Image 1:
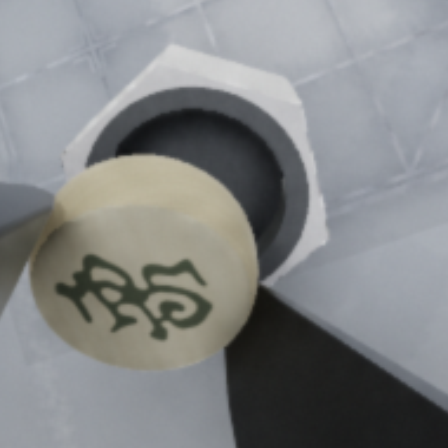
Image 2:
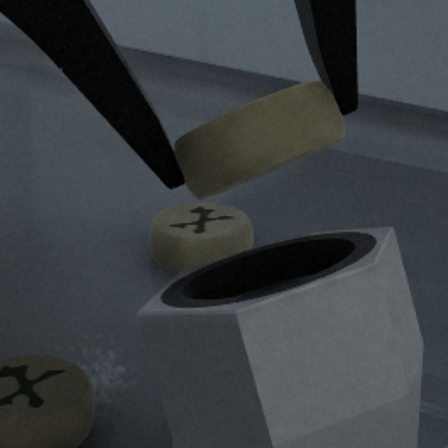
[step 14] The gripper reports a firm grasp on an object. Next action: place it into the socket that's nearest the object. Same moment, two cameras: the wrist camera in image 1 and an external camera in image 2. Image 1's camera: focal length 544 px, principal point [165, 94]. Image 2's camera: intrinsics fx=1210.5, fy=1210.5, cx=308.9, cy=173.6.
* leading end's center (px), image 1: [148, 237]
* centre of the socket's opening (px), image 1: [193, 197]
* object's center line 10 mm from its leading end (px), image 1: [142, 279]
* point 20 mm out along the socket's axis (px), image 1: [187, 243]
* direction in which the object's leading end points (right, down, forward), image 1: [0.07, -0.42, 0.90]
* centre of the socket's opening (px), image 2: [268, 267]
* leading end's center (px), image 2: [272, 169]
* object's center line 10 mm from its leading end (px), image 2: [253, 126]
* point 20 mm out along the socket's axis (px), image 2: [244, 178]
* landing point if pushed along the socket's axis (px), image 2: [296, 257]
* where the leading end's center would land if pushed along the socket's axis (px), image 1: [160, 193]
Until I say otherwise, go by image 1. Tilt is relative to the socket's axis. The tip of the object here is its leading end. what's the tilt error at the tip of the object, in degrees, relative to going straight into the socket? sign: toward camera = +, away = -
+12°
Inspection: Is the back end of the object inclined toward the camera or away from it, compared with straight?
The back end is inclined 12° away from the camera.
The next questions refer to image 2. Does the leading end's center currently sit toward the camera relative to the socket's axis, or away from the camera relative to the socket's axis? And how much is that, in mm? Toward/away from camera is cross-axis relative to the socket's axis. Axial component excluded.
2.8 mm away
